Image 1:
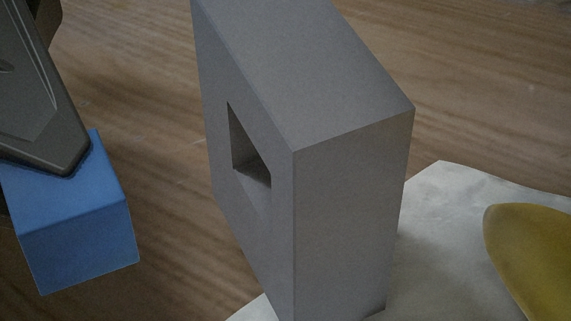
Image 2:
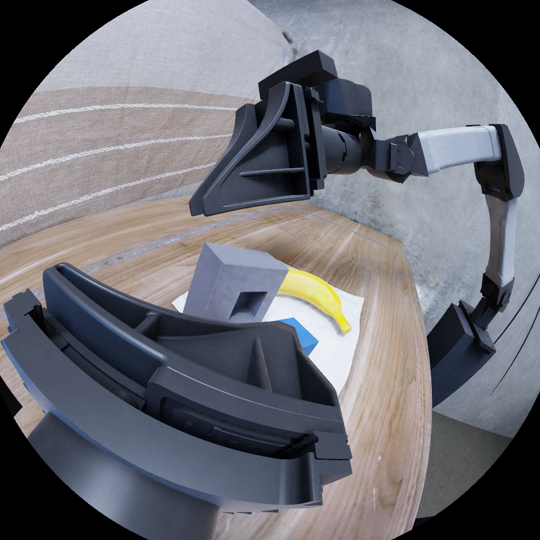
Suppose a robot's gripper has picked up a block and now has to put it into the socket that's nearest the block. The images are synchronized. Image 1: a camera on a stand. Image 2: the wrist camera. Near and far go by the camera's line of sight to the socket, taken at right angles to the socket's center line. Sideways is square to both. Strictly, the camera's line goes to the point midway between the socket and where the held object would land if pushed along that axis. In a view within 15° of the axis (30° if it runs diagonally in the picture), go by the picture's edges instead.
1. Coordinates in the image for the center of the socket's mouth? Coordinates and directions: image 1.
[250, 171]

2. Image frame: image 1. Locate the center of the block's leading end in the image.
[118, 194]

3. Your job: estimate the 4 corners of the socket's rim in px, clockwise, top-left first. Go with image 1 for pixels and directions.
[226, 99], [270, 173], [273, 241], [232, 168]

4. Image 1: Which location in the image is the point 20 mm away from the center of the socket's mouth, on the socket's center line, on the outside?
[178, 196]

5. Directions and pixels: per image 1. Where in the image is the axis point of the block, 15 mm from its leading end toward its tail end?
[60, 214]

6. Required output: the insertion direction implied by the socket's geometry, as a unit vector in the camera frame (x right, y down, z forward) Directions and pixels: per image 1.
[0.91, -0.33, 0.27]

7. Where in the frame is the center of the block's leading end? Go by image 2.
[273, 333]

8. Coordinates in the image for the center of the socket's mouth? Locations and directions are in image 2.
[248, 306]

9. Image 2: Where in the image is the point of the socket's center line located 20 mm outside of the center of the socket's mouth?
[262, 323]

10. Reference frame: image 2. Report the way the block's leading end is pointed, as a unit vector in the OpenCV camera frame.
[-0.60, -0.51, 0.62]

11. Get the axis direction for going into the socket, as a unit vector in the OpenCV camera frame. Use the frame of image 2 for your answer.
[-0.60, -0.52, 0.61]

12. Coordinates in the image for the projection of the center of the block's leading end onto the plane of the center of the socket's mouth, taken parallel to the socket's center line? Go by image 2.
[246, 302]

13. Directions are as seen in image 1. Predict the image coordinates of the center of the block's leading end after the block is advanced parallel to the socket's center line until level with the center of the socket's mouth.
[243, 150]

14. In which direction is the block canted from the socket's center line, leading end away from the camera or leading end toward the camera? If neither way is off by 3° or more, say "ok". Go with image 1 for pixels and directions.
ok

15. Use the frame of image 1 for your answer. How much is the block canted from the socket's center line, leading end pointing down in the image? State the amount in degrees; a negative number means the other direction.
+1

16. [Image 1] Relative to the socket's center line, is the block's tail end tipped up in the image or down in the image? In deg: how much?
Up, 1°

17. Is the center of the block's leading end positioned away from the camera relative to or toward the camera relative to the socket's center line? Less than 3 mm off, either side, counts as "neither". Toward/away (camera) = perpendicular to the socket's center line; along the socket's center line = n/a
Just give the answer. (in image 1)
neither

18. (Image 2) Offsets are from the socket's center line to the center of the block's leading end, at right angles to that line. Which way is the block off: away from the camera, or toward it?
toward

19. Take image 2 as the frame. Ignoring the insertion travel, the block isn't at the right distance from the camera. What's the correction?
Move it farther from the camera.
